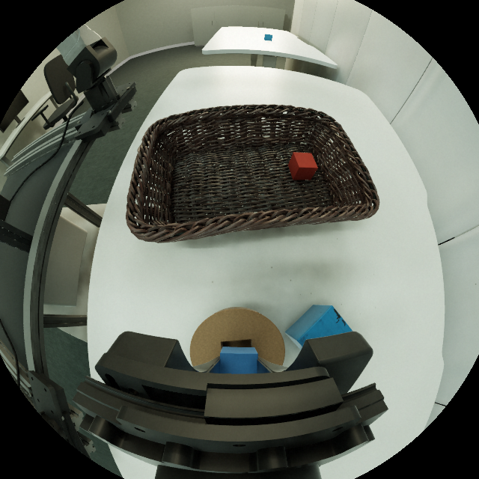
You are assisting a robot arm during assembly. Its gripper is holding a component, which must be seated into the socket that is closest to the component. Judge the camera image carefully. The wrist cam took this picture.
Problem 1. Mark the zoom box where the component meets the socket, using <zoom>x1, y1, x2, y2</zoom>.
<zoom>180, 300, 280, 400</zoom>
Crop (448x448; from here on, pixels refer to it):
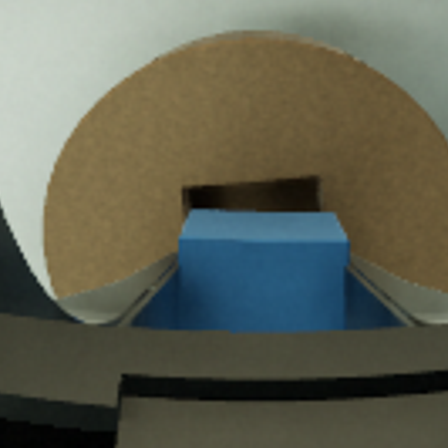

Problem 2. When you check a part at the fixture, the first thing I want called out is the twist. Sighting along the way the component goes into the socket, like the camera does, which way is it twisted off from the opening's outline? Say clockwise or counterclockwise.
clockwise

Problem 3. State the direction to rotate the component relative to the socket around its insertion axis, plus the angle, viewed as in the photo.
counterclockwise, 7°

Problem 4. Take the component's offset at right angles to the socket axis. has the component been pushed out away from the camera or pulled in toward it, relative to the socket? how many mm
pushed out away from the camera, 3.2 mm

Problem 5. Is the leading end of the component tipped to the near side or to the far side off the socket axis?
far side

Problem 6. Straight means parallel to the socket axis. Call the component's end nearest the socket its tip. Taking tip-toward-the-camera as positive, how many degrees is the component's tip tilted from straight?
-5 degrees
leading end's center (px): [260, 277]
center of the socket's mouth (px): [257, 246]
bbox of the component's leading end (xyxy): [187, 208, 334, 341]
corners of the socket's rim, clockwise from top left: [180, 187], [320, 175], [332, 299], [194, 311]
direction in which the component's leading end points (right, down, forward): [-0.02, 0.39, 0.92]
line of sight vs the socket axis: 18°

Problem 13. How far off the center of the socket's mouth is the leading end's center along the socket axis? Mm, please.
Unclear from this far: probably 6 to 26 mm. A closer look would help.
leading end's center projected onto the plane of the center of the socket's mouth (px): [260, 258]
